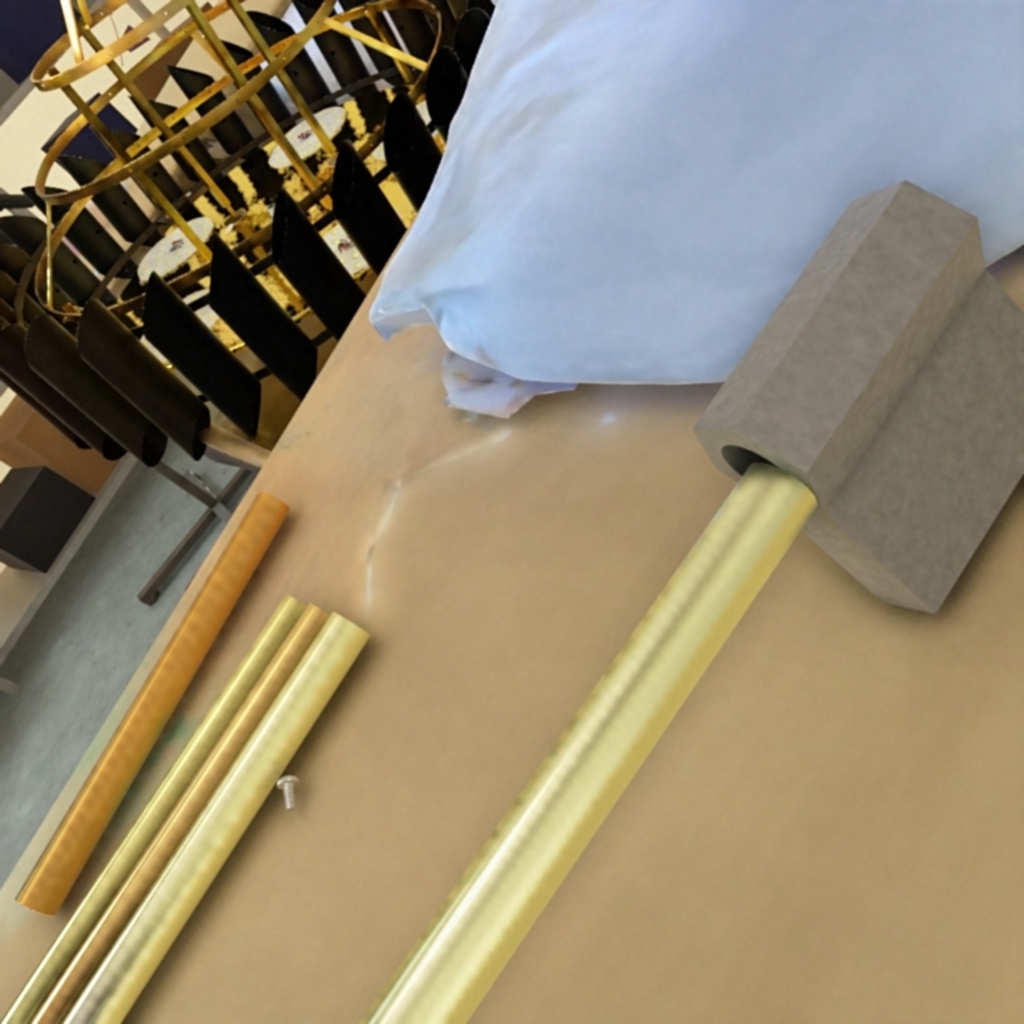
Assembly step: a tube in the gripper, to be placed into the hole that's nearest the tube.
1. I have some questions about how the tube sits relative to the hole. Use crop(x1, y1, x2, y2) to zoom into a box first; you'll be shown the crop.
crop(580, 350, 890, 660)
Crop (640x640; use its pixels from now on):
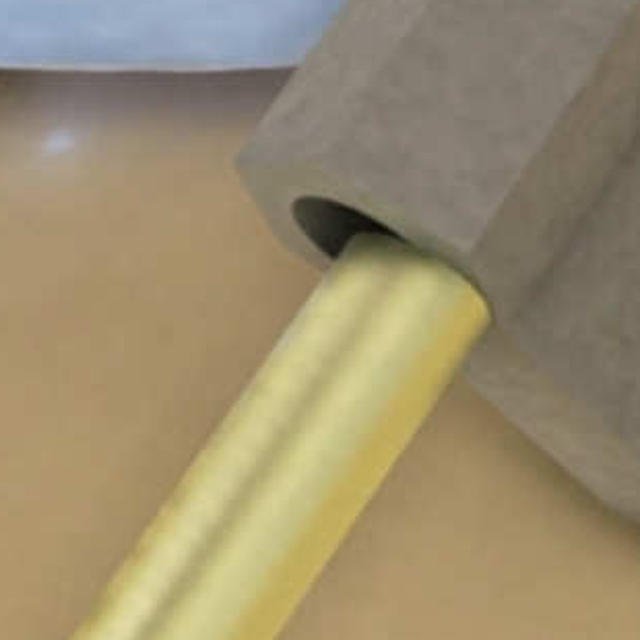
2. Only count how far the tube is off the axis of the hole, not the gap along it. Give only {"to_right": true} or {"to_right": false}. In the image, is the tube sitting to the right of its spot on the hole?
{"to_right": true}
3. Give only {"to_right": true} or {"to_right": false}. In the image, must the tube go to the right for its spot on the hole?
{"to_right": false}
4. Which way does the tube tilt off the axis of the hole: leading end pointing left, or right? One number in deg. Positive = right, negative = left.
1
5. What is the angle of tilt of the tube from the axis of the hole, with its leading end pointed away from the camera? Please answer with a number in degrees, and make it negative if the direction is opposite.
1
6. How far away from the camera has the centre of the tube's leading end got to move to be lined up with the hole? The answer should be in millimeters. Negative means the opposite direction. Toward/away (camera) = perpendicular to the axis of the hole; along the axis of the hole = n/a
1.7
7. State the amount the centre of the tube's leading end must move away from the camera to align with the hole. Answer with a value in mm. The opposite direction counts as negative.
1.7
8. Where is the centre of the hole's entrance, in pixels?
(366, 249)
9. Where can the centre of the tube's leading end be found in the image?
(418, 281)
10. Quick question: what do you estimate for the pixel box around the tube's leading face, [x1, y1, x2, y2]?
[349, 232, 489, 329]
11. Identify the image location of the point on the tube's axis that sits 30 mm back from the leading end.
(212, 580)
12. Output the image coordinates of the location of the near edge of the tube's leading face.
(435, 258)
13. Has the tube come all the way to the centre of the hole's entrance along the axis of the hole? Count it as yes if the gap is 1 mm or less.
Yes
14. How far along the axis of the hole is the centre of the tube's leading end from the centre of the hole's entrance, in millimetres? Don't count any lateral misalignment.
0.6 mm
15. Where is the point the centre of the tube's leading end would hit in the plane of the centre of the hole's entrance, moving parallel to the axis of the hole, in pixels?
(422, 275)
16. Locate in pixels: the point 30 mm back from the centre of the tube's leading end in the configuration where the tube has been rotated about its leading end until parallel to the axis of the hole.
(214, 584)
